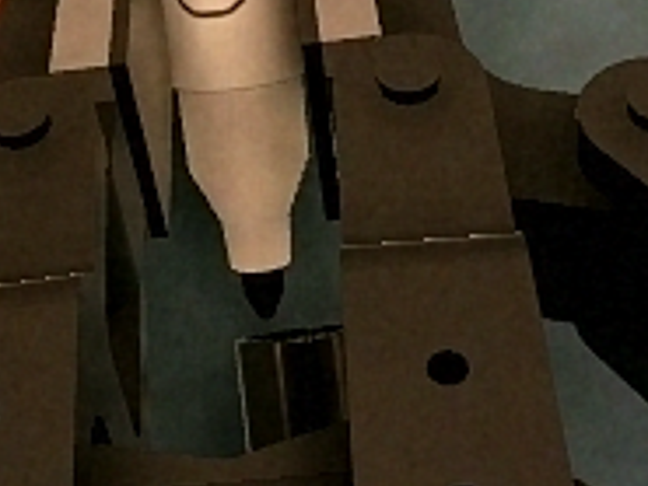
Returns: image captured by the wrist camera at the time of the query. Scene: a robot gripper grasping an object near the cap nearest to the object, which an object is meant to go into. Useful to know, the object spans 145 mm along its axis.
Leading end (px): (266, 317)
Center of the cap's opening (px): (300, 332)
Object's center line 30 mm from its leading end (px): (234, 42)
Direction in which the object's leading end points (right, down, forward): [0.12, 0.99, 0.09]
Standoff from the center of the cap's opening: 0.0025 m
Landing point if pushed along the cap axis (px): (269, 341)
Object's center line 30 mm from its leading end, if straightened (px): (233, 42)
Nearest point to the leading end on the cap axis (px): (297, 309)

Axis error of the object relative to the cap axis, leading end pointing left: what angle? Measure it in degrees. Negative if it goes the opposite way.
0

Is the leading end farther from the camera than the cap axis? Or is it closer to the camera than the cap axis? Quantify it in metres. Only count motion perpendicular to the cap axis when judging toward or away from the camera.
Unclear from this view: probably between 0.0160 m closer and 0.0070 m farther. I'd look again from closer, or from another side.

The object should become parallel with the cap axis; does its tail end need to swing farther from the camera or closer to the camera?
Farther

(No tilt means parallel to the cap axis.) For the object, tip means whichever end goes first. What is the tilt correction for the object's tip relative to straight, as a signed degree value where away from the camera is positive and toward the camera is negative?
-16°
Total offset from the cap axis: 0.0077 m
